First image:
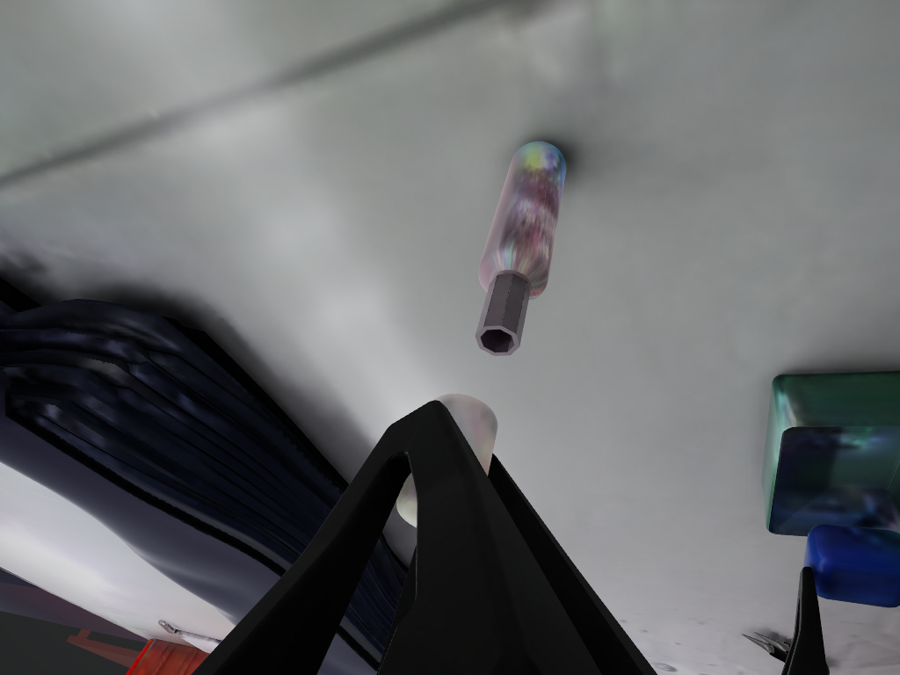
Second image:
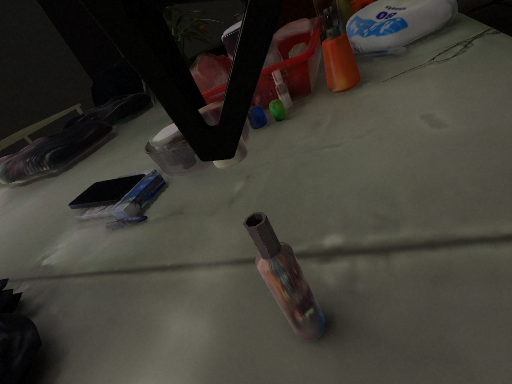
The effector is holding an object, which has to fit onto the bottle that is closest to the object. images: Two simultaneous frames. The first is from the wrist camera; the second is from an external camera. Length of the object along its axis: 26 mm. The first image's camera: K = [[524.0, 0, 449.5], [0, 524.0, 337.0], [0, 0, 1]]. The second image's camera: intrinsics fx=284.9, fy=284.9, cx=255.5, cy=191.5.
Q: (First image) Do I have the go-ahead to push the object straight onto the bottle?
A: No. Tilt the object's tail end 3 degrees away from the viewer, pivoting on its leading end. Shift the object 3.9 mm to the right and 6.9 mm away from the viewer. Then slide it straight on.

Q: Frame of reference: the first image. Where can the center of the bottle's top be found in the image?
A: [497, 341]

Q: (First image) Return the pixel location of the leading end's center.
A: [463, 415]

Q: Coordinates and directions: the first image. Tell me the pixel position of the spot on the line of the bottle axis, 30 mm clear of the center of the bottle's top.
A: [476, 429]

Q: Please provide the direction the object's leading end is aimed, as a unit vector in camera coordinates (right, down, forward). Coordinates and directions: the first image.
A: [0.23, -0.67, 0.71]

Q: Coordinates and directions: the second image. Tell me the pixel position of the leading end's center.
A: [232, 159]

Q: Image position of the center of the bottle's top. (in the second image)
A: [254, 219]

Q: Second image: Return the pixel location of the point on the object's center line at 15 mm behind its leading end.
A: [219, 130]

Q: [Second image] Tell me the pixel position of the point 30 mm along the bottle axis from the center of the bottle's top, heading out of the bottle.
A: [229, 172]

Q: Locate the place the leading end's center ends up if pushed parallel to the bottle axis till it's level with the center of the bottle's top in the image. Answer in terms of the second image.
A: [257, 209]

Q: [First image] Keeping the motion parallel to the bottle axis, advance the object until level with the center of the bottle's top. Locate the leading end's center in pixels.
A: [487, 321]
